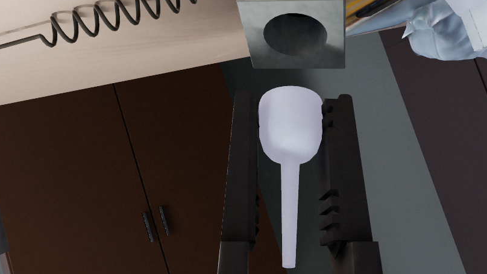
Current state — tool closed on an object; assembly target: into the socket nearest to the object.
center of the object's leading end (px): [291, 102]
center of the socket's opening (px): [295, 35]
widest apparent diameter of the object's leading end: 64 px
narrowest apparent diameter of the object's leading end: 33 px
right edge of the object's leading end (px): [323, 104]
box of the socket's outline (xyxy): [263, 13, 327, 56]
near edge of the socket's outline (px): [297, 13]
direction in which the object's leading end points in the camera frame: [0.02, -0.82, 0.57]
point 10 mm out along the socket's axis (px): [292, 62]
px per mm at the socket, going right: 3.4
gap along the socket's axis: 18.4 mm
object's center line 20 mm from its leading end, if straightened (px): [285, 166]
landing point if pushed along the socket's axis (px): [295, 53]
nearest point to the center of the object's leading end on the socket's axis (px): [290, 86]
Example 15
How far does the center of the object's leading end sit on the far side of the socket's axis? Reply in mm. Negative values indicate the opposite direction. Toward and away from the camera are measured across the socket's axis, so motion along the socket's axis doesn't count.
8.2
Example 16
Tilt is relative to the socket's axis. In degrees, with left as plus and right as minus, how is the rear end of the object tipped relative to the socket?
-4°
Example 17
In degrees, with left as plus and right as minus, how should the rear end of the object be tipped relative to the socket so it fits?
+4°
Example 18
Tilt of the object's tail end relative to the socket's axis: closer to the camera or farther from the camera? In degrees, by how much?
2° farther
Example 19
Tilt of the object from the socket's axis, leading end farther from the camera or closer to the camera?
closer
